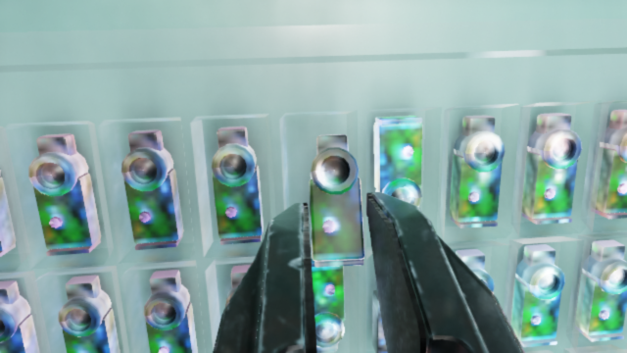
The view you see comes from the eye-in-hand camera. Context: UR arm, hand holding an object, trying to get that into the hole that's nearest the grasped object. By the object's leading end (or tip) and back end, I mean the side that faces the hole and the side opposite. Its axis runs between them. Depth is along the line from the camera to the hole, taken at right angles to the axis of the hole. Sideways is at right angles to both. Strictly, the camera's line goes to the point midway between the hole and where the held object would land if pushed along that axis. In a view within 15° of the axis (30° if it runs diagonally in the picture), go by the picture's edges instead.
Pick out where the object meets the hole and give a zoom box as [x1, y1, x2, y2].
[150, 30, 430, 310]
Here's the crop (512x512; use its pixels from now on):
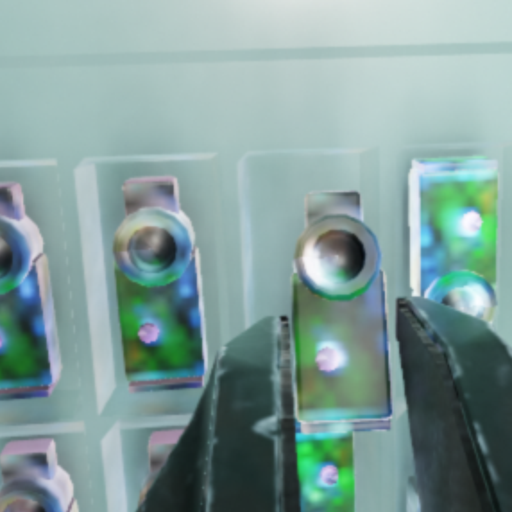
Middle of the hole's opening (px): (312, 280)
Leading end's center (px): (336, 311)
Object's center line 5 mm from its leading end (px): (338, 307)
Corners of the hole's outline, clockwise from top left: (236, 151), (379, 145), (381, 398), (248, 407)
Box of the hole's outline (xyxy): [236, 145, 381, 407]
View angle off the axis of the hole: 16°
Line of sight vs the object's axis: 6°
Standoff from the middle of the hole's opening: 0.0104 m
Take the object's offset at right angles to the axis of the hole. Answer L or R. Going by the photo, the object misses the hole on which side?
R
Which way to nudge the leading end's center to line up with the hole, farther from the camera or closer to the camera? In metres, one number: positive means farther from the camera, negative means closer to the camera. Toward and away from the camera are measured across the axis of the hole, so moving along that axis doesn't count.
-0.0028
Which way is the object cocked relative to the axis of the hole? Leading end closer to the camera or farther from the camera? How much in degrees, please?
Farther, 22°
